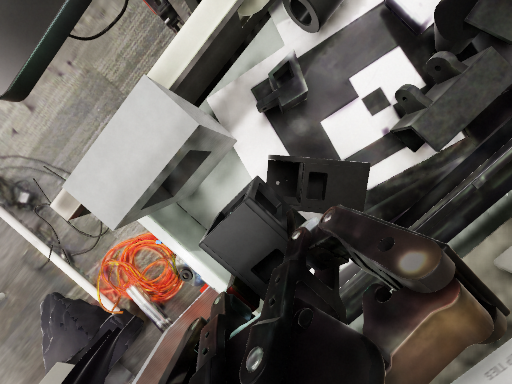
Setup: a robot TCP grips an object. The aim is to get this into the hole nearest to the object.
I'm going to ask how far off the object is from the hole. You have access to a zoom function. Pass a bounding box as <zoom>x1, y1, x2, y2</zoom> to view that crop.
<zoom>90, 70, 340, 320</zoom>
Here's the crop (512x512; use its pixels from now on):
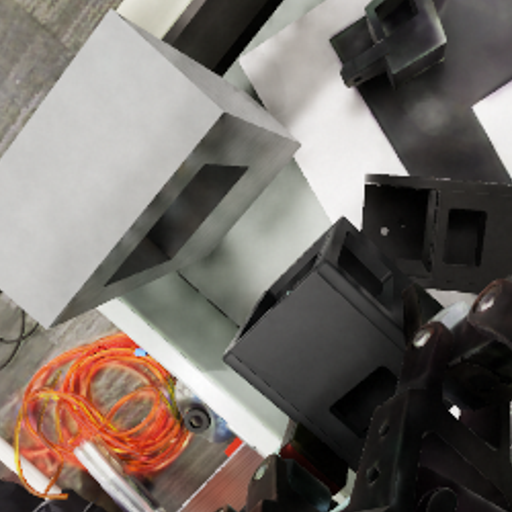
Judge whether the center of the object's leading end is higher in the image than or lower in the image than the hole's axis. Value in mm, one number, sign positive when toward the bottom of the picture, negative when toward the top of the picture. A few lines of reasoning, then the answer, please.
Leading end at (286, 279), hole at (185, 219)
Gap along the axis ≈ 38.2 mm
Pushed straight in, it lands at (196, 198)
Its miss has a component of 23.1 px toward the top of the picture
Scale that way ≈ 3.14 px/mm
Offset = 23.1 / 3.14 = 7.4 mm
Final answer: -7.4
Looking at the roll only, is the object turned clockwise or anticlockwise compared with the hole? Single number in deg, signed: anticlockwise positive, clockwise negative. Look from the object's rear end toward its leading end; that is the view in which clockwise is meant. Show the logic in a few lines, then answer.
Across its leading end, its midline runs from (242, 323) to (335, 232)
Matched to the hole, that would run from (239, 327) to (335, 229)
So it's rolled about 9° anticlockwise
Final answer: 9
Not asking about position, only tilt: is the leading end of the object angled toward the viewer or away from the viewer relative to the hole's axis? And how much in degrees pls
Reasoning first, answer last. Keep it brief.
If it were straight, the object would be seen about 90° from end-on
It's seen about 97° from end-on
Its rear end leans 97 - 90 = 7° away from the viewer, so its leading end points toward the viewer
Final answer: toward, 7 degrees
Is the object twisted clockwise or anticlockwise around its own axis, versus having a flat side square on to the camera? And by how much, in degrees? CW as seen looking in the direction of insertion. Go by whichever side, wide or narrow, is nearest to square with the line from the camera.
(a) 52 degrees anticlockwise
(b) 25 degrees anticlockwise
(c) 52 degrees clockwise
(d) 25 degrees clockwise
b
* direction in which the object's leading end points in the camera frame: [-0.72, -0.68, -0.15]
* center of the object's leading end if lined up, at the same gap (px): (271, 296)
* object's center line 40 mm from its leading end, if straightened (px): (379, 363)
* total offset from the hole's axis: 12.0 mm
